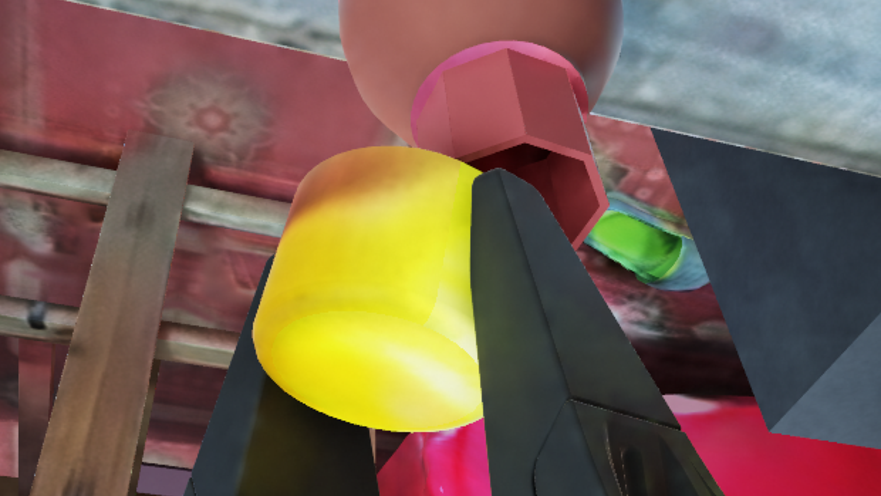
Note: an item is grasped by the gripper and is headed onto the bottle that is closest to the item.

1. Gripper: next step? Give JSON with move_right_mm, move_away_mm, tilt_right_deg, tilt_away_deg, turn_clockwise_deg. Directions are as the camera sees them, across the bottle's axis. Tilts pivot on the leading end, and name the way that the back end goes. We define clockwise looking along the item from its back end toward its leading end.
{"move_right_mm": 16.1, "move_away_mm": 7.8, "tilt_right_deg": 13, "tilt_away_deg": -6, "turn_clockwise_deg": 0}
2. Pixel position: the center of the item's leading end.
[410, 218]
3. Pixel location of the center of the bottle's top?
[517, 208]
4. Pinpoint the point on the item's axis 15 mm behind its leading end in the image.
[392, 302]
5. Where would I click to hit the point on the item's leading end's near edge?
[390, 137]
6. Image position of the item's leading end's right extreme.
[524, 222]
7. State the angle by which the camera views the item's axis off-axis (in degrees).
50.7
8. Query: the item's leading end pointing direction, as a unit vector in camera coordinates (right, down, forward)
[0.18, -0.76, 0.63]
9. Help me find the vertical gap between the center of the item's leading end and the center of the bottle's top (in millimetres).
7.5
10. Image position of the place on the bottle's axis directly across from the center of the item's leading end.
[523, 241]
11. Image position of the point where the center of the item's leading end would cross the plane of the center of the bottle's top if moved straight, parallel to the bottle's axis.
[407, 185]
